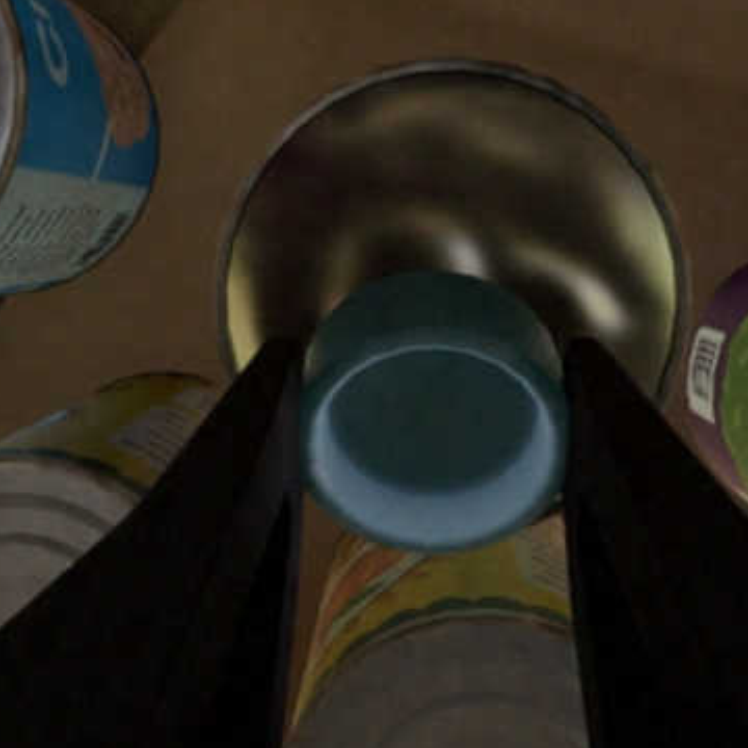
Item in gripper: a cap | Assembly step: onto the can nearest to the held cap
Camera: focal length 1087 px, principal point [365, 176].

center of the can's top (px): [449, 294]
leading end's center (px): [431, 382]
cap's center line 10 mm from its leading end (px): [432, 439]
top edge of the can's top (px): [448, 70]
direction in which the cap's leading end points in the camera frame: [0.04, -0.40, 0.92]
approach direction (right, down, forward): [0.04, 0.05, 1.00]

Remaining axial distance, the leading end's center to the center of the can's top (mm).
Can't tell exactly when looking along the axis: about 5 to 19 mm. A look from the side would settle it.
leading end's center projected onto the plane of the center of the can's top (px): [429, 369]
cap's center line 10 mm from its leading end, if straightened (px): [433, 396]

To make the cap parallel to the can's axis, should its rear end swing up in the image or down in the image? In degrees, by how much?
up, 26.6°

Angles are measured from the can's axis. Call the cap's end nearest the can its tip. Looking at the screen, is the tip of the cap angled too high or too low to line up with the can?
Too high

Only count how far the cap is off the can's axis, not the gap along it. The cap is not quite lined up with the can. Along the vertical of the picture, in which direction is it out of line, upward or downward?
Downward

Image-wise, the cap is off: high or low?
Low
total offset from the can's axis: 9.3 mm
